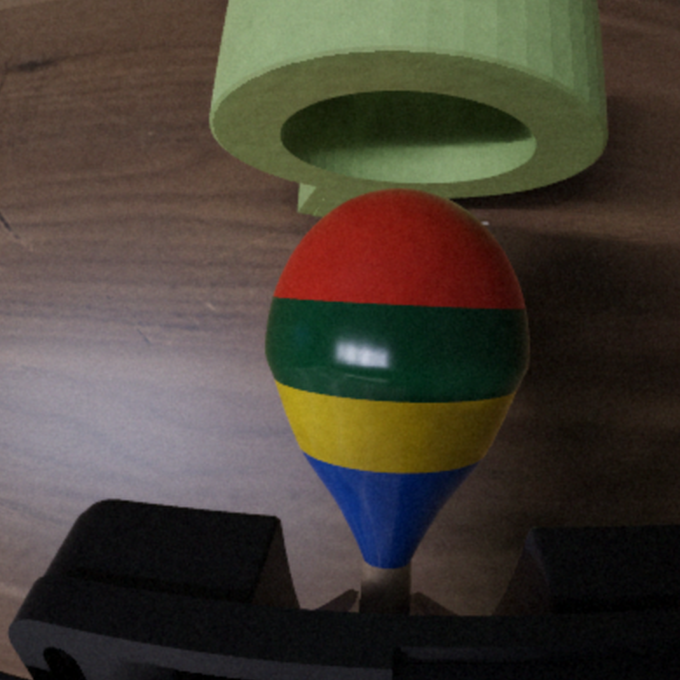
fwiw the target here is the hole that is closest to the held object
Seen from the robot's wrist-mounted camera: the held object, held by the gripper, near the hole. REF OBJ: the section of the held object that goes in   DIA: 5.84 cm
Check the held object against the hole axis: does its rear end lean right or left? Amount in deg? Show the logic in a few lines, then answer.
Leading end at (405,189)
50 mm back along its center line: (394,410)
If it were straight, that would be at (395,414)
The difference has a component of 1.3 px left
At about 4.48 px/mm, that's 1.3 / 4.48 = 0.3 mm
Its rear end leans asin(0.3 / 50) = 0° that way
Final answer: 0°
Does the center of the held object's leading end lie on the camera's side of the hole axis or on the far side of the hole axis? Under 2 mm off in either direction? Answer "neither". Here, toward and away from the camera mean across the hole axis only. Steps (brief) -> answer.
Leading end at (405,189), hole at (407,145)
Gap along the axis ≈ 14.3 mm
Pushed straight in, it lands at (408,131)
Its miss has a component of 14.4 px towards the camera
Scale that way ≈ 1.51 px/mm
Offset = 14.4 / 1.51 = 9.5 mm
Final answer: Camera's side
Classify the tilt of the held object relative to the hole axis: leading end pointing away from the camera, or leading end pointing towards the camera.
Towards
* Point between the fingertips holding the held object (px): (381,603)
